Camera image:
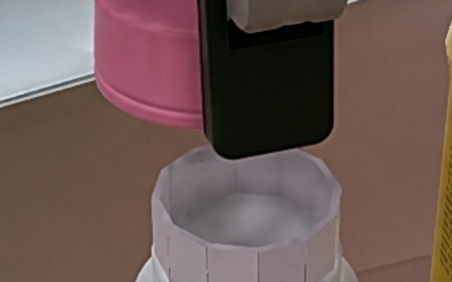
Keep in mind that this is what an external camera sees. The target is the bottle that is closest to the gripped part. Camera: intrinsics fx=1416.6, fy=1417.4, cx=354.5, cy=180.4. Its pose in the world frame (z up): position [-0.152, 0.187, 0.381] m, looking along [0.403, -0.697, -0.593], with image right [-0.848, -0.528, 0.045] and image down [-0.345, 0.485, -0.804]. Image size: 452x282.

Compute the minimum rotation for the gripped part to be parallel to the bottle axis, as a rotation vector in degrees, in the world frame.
[-4, -1, 0]

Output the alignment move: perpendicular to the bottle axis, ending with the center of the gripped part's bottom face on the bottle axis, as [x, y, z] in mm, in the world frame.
[-16.9, 10.1, 0.0]

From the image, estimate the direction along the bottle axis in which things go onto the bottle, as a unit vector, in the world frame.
[0.00, 0.00, -1.00]

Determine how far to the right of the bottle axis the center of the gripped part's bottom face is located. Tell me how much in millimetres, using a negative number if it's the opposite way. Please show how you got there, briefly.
Lower end at (203, 78), bottle at (247, 192)
Gap along the axis ≈ 12.7 mm
Pushed straight on, it lands at (205, 135)
Its miss has a component of 41.5 px to the left
Scale that way ≈ 5.47 px/mm
Offset = 41.5 / 5.47 = 7.6 mm
=> -7.6

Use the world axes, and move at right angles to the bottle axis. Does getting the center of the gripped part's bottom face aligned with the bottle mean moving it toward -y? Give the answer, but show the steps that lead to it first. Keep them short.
Move to the right ≈ 7.6 mm, along [-0.80, -0.59, 0.00]
Move further from the camera ≈ -18.2 mm, along [0.59, -0.80, 0.00]
y: 7.6 × -0.59 + -18.2 × -0.8 = 10.1 mm
=> No

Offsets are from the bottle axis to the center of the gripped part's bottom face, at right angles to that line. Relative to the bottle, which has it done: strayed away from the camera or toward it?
away

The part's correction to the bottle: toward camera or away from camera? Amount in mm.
Toward camera, 18.2 mm.

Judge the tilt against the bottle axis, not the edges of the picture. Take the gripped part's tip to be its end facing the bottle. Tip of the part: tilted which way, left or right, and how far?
2° to the left

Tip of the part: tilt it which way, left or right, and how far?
2° to the right

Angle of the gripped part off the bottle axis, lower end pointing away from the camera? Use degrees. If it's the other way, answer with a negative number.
-4

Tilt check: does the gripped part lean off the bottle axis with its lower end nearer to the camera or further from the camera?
Nearer
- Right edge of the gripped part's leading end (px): (311, 81)
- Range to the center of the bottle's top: 25.4 cm
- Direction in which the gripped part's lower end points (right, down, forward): [-0.08, 0.84, 0.53]
